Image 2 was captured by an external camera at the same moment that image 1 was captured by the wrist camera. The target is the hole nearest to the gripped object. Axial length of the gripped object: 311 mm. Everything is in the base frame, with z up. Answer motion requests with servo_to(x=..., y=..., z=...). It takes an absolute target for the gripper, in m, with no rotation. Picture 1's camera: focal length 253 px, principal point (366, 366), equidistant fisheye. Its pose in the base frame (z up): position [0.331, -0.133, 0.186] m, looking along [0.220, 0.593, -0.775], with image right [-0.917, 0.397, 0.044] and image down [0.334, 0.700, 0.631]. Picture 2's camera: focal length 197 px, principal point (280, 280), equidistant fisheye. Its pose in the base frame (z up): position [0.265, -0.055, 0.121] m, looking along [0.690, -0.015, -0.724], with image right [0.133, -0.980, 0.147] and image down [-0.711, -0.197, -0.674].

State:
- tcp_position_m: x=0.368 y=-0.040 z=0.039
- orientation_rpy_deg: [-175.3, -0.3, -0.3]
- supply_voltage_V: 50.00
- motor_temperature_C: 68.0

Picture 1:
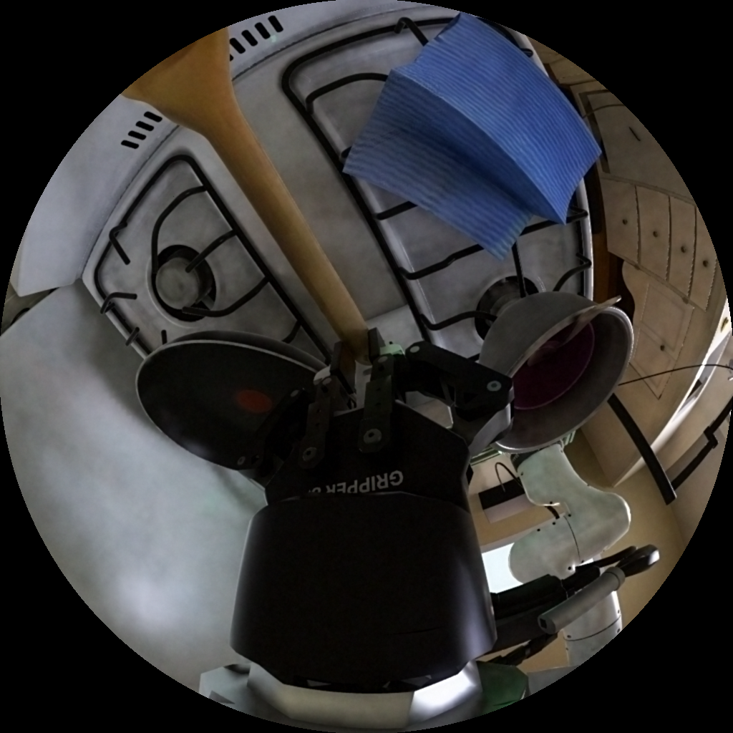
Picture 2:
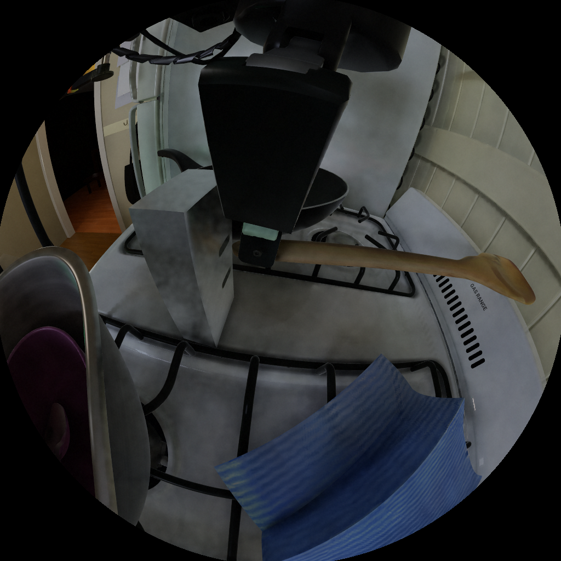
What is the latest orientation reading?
[-175.3, -0.3, -0.3]
